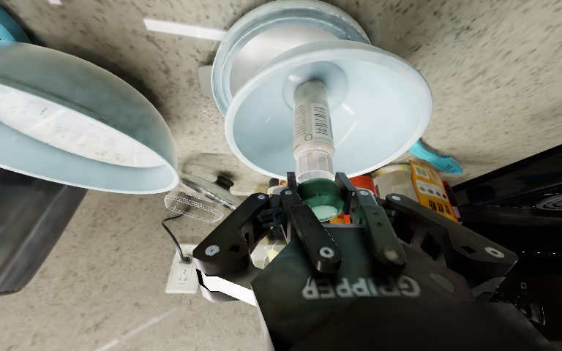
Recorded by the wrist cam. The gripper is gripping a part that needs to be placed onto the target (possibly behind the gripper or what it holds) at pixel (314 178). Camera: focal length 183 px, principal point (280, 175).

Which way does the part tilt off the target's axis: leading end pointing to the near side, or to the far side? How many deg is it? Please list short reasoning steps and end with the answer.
If it were straight, the part would be seen about 69° from end-on
It's seen about 55° from end-on
Its back end leans 69 - 55 = 14° to the near side, so its leading end points to the far side
=> Far side, 14°
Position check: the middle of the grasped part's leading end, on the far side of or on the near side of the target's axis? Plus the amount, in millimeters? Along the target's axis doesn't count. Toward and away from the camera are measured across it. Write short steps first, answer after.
Leading end at (315, 191), target at (314, 178)
Gap along the axis ≈ 12.5 mm
Pushed straight on, it lands at (314, 178)
Its miss has a component of 0.1 px to the near side
Scale that way ≈ 0.46 px/mm
Offset = 0.1 / 0.46 = 0.2 mm
=> Near side, 0.2 mm
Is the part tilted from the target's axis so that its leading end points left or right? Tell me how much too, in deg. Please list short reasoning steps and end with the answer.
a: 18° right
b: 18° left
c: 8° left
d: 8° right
Leading end at (315, 191)
20 mm back along its center line: (320, 211)
If it were straight, that would be at (316, 213)
The difference has a component of 3.4 px right
At about 1.23 px/mm, that's 3.4 / 1.23 = 2.8 mm
Its back end leans asin(2.8 / 20) = 8° that way, so its leading end points left
=> c
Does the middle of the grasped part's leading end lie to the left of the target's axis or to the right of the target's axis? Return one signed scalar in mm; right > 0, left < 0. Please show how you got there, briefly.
Leading end at (315, 191), target at (314, 178)
Gap along the axis ≈ 12.5 mm
Pushed straight on, it lands at (314, 178)
Its miss has a component of 0.2 px left
Scale that way ≈ 1.11 px/mm
Offset = 0.2 / 1.11 = 0.2 mm
=> -0.2
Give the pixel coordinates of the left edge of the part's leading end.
(293, 194)
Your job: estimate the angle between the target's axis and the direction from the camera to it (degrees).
65°
